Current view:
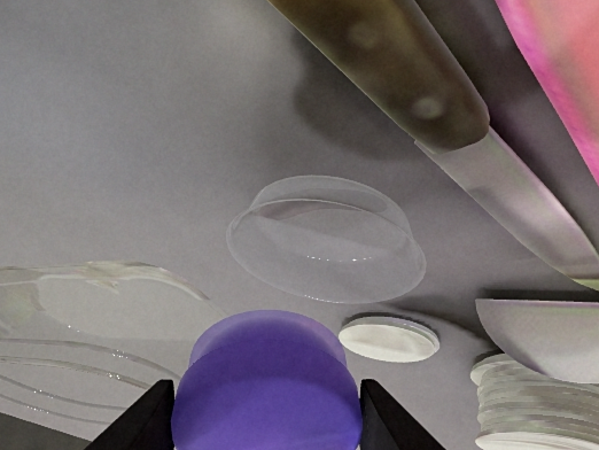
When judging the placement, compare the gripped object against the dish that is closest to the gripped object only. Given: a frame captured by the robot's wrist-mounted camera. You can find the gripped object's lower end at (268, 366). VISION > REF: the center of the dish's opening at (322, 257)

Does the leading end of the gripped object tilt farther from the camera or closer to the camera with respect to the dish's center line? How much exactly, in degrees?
farther, 23 deg
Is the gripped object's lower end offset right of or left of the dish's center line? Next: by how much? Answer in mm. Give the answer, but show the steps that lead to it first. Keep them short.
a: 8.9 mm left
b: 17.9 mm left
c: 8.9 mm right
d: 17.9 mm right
Leading end at (268, 366), dish at (322, 257)
Gap along the axis ≈ 37.6 mm
Pushed straight in, it lands at (296, 234)
Its miss has a component of 30.5 px left
Scale that way ≈ 3.42 px/mm
Offset = 30.5 / 3.42 = 8.9 mm
So: a
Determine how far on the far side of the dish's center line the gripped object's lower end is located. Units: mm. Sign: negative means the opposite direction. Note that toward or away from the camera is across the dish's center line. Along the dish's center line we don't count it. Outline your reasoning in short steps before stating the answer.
Leading end at (268, 366), dish at (322, 257)
Gap along the axis ≈ 37.6 mm
Pushed straight in, it lands at (296, 234)
Its miss has a component of 17.6 px closer to the camera
Scale that way ≈ 1.71 px/mm
Offset = 17.6 / 1.71 = 10.3 mm
So: -10.3
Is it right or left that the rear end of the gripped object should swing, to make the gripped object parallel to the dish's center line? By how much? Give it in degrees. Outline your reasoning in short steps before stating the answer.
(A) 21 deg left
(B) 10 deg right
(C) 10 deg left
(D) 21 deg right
Leading end at (268, 366)
10 mm back along its center line: (267, 403)
If it were straight, that would be at (258, 409)
The difference has a component of 7.6 px right
At about 4.43 px/mm, that's 7.6 / 4.43 = 1.7 mm
Its rear end leans asin(1.7 / 10) = 10° that way, so its leading end points left
So: C
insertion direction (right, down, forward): [0.20, -0.77, 0.60]
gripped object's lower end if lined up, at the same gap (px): (301, 385)
